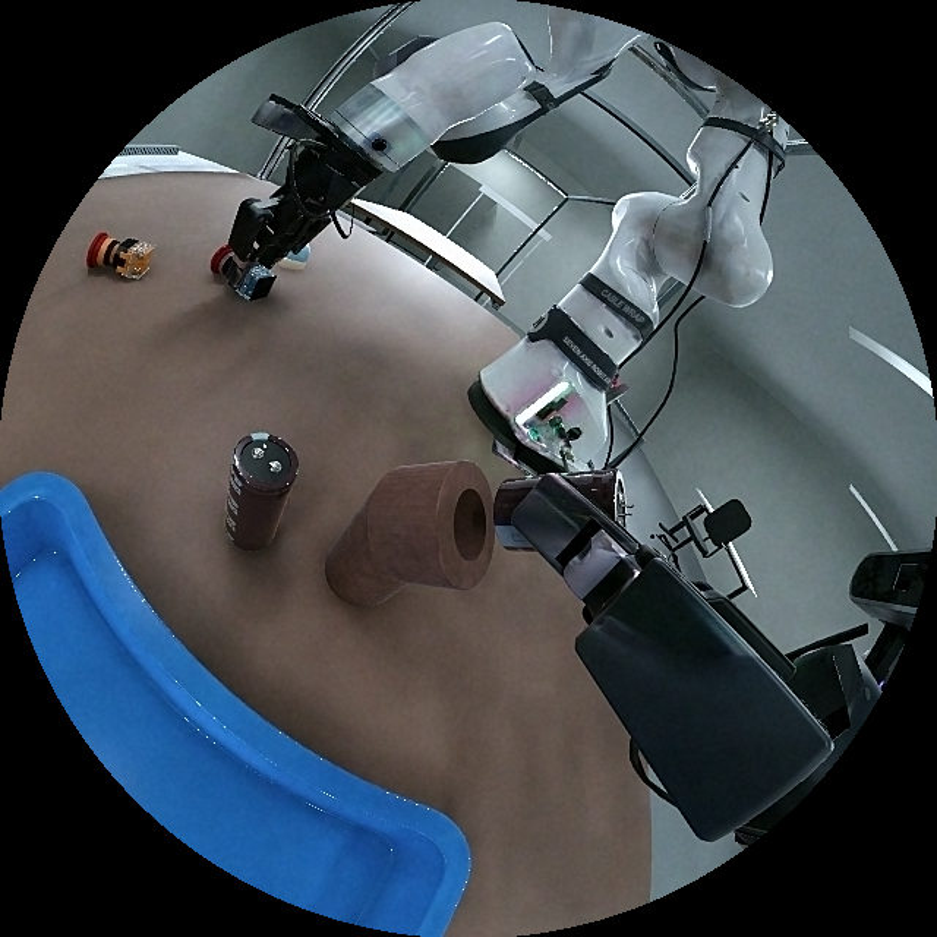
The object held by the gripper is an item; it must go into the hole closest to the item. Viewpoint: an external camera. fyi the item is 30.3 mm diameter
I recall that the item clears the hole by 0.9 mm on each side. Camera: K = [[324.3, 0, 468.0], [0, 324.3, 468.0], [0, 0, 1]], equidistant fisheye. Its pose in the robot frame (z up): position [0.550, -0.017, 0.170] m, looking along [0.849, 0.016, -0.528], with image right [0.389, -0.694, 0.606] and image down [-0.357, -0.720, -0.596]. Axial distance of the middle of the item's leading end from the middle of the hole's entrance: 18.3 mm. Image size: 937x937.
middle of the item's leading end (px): (510, 514)
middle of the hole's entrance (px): (471, 525)
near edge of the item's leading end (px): (491, 514)
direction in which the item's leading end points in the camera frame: [-0.82, 0.09, 0.57]
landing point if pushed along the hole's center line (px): (470, 515)

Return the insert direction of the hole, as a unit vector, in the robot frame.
[0.00, 0.57, -0.82]

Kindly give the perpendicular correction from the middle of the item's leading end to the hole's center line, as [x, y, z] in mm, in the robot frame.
[-1.6, -3.3, -2.3]

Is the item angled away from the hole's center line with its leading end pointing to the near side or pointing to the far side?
far side

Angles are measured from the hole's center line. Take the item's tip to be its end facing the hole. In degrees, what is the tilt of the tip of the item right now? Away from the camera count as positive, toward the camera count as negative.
+9°
